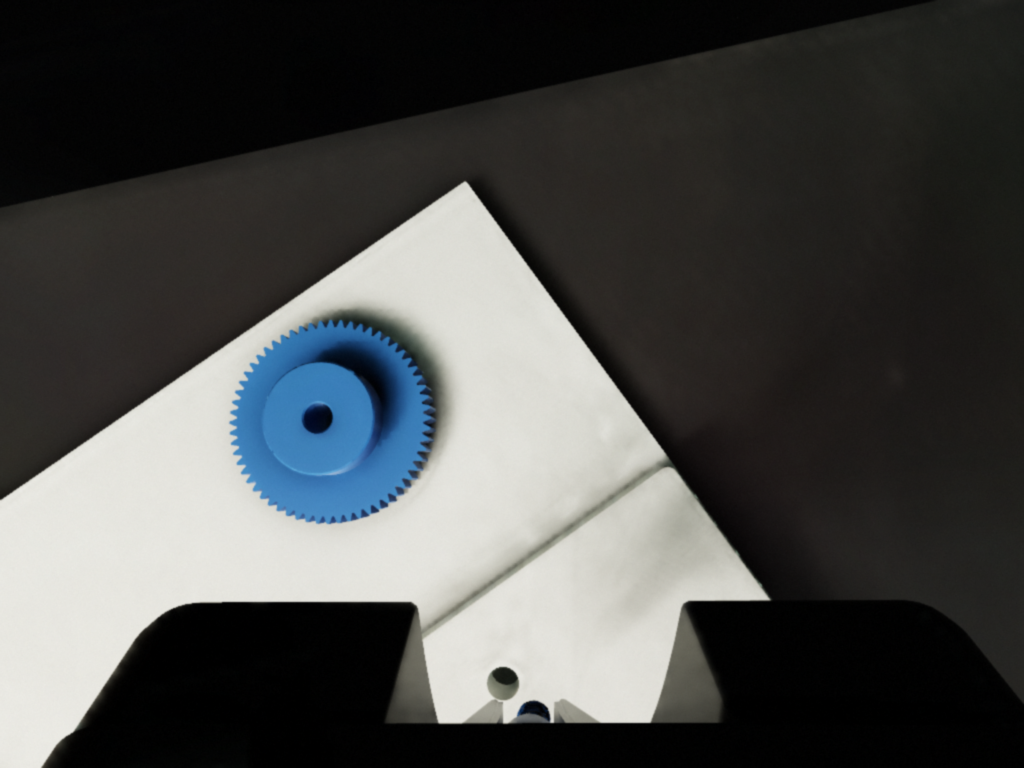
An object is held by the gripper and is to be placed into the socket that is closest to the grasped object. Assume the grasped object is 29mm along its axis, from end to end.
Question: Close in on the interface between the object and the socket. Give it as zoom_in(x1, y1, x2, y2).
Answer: zoom_in(460, 598, 630, 768)
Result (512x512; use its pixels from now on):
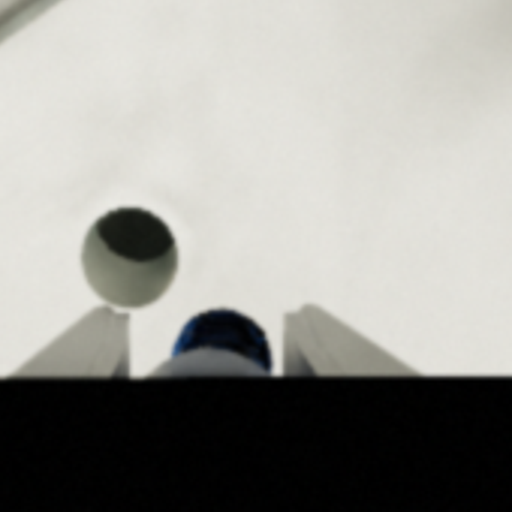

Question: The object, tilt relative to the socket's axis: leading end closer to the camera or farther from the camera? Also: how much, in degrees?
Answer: farther, 3.3°

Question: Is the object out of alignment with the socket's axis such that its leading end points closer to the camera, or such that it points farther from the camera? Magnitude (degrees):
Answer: farther, 3.3°

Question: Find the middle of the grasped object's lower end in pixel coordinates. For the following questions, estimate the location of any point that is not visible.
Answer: (222, 360)

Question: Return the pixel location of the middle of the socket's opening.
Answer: (129, 257)

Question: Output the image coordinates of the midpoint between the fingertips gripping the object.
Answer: (197, 357)

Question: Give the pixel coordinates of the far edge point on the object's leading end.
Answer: (215, 414)

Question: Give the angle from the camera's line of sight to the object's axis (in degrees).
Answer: 15.0°

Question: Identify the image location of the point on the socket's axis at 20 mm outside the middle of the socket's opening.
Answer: (114, 328)

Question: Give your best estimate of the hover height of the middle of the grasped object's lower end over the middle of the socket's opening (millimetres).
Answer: 26.9 mm

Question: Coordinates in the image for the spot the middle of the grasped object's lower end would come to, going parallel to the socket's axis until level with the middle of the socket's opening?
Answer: (227, 260)
